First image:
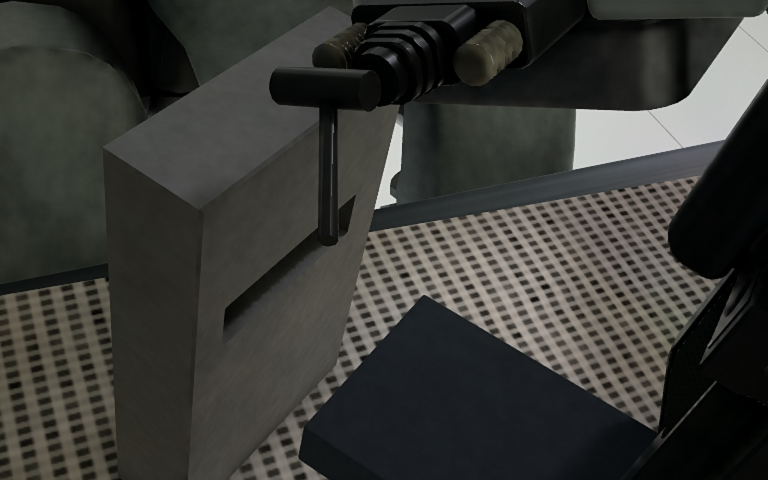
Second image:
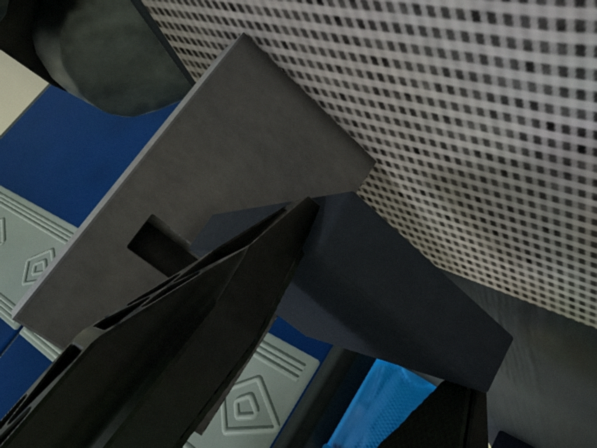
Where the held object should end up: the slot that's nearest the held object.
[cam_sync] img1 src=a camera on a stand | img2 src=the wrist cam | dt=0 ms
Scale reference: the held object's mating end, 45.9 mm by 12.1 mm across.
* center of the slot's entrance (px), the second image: (198,273)

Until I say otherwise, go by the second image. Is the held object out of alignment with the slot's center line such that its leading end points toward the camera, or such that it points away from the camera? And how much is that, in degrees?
0°
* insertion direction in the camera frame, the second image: [-0.46, 0.03, 0.89]
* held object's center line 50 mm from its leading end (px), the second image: (354,292)
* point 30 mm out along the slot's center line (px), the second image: (231,278)

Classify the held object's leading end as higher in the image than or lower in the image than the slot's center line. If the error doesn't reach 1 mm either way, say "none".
higher

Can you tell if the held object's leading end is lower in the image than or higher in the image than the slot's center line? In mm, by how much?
higher, 1.6 mm
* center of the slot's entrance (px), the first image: (292,266)
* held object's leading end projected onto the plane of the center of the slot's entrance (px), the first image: (265,305)
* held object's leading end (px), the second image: (261,277)
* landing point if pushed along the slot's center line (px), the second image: (228,273)

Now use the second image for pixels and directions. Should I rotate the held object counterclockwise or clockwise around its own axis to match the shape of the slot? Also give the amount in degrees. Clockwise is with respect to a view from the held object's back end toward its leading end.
clockwise, 1°

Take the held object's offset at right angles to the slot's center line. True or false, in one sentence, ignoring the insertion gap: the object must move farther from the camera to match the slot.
False, it must not move farther from the camera.

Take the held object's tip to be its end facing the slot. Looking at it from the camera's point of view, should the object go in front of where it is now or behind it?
front
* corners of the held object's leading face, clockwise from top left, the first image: (423,292), (413,325), (296,458), (302,426)

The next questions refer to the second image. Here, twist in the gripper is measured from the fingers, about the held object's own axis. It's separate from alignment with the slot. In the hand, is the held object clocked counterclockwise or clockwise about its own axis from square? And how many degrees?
counterclockwise, 6°
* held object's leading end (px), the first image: (363,371)

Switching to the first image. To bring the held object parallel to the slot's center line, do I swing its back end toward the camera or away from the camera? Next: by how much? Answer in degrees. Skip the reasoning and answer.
0°

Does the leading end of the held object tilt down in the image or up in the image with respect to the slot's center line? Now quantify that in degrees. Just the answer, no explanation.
down, 1°
